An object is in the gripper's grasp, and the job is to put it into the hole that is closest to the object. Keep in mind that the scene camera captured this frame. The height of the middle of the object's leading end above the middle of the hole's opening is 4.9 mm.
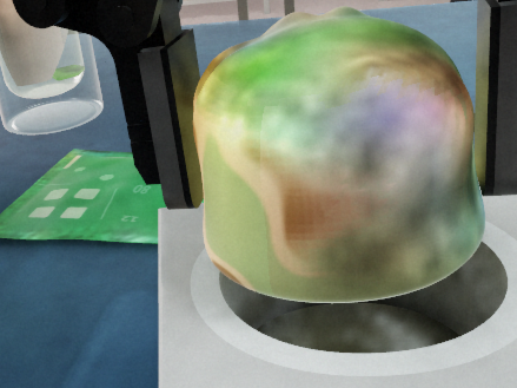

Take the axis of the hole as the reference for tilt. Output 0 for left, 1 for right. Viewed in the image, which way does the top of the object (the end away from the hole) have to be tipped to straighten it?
1

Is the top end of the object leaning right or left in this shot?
Left.

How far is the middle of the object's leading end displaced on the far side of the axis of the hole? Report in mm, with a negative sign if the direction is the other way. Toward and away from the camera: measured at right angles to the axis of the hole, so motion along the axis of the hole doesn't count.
5

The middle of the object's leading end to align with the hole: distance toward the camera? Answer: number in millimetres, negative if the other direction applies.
5

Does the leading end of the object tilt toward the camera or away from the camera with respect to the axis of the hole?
toward

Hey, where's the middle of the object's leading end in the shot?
[338, 239]

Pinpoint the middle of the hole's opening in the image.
[354, 269]

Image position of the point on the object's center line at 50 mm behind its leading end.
[323, 22]

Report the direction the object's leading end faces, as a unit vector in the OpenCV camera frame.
[0.18, 0.89, 0.43]

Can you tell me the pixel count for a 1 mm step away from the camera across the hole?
2.3

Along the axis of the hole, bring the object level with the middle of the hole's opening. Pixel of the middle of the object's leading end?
[338, 257]

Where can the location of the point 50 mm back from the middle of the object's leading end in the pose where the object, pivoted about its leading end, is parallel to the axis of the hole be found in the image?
[335, 24]
